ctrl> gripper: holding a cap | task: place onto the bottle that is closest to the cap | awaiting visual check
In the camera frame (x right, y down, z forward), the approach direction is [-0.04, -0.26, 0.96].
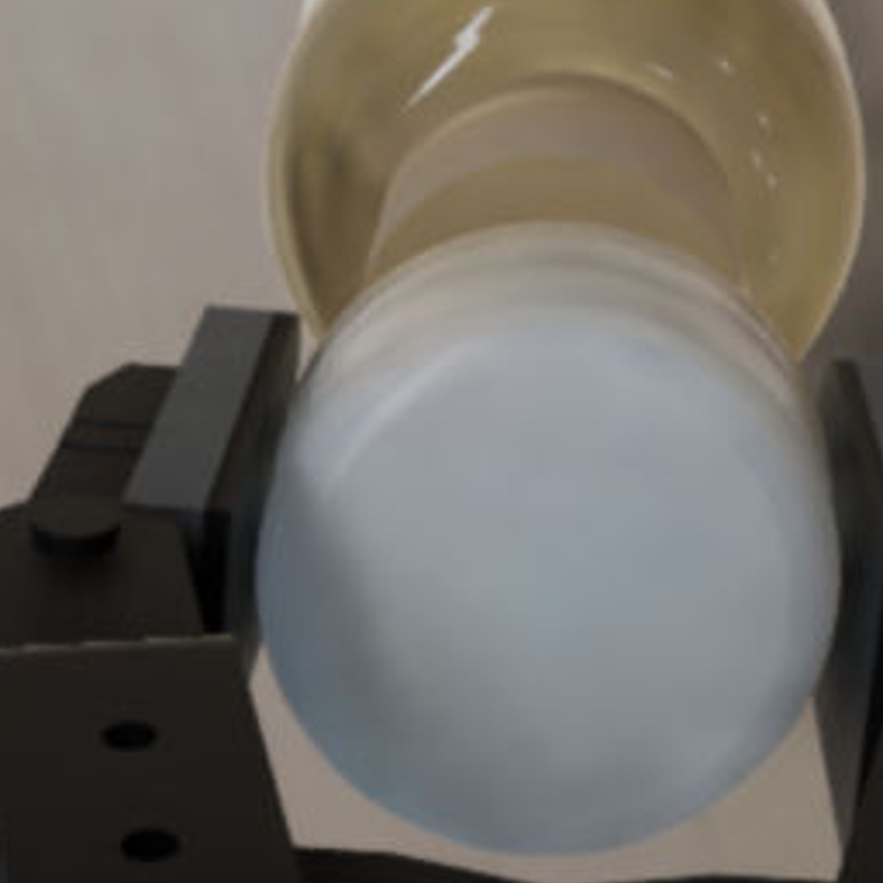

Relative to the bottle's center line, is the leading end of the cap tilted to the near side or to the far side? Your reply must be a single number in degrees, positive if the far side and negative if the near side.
5

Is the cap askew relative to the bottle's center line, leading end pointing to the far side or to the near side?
Far side

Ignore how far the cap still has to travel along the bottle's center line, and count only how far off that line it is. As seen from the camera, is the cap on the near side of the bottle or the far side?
near

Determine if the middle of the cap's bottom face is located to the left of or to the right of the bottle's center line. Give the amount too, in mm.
1 mm right

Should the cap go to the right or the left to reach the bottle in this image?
The left

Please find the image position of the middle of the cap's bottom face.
[553, 487]

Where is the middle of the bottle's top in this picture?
[552, 345]

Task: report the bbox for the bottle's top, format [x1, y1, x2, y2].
[352, 155, 752, 528]

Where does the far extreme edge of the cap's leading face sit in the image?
[535, 744]

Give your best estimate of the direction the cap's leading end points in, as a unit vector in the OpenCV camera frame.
[-0.05, -0.17, 0.98]

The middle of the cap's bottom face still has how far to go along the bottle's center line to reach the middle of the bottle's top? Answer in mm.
35 mm

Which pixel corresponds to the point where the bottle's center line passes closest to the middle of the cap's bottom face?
[539, 525]

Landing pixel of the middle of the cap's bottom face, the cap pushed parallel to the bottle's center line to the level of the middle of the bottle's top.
[564, 312]
